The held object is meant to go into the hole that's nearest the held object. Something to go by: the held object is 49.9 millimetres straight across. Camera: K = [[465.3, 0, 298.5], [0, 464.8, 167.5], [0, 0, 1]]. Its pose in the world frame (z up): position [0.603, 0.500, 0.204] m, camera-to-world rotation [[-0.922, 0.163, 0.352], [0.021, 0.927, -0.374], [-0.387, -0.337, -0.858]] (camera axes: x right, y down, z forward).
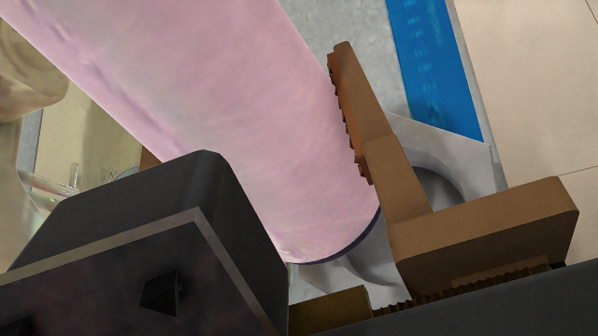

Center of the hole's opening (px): [391, 213]
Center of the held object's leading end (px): [316, 198]
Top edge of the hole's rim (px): [386, 147]
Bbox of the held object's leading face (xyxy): [254, 138, 385, 266]
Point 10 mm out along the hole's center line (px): [384, 205]
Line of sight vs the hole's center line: 19 degrees
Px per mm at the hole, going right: 2.8
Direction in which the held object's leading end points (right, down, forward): [0.40, 0.48, 0.78]
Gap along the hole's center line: 21.1 mm
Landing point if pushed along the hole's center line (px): [336, 213]
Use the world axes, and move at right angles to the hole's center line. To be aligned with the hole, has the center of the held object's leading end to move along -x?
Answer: Yes
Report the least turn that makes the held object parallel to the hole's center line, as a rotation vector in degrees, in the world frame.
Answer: [-9, -1, 0]
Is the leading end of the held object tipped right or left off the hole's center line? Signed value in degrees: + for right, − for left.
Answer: 1
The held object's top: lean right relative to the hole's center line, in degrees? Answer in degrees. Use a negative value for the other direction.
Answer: -1
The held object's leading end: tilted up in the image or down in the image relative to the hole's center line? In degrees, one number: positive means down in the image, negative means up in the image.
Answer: 9
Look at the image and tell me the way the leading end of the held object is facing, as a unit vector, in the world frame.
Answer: [-0.02, 0.16, -0.99]
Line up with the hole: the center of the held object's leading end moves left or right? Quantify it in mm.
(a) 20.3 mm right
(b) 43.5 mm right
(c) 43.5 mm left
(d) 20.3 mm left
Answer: a
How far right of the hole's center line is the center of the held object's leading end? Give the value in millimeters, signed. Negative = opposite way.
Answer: -20.3
